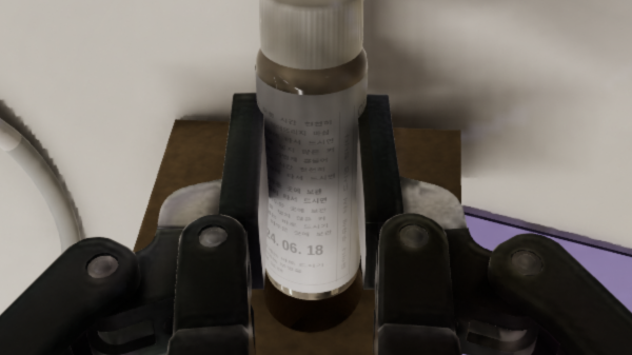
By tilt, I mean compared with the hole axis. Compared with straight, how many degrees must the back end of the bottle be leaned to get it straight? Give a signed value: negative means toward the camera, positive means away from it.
-14°

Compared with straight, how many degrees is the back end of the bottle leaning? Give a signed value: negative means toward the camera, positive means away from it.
+14°

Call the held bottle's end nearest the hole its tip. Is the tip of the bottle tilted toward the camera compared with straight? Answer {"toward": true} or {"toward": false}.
{"toward": true}

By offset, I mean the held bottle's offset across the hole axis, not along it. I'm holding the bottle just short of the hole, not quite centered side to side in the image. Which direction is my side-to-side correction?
Leftward.

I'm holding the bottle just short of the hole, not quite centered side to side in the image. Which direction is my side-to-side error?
Rightward.

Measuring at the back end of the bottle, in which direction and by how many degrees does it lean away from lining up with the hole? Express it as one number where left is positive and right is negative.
-7°

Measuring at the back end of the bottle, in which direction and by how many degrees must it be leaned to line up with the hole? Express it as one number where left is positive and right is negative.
+7°

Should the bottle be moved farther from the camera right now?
No

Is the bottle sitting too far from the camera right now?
Yes

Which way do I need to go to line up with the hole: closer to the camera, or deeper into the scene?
Closer to the camera.
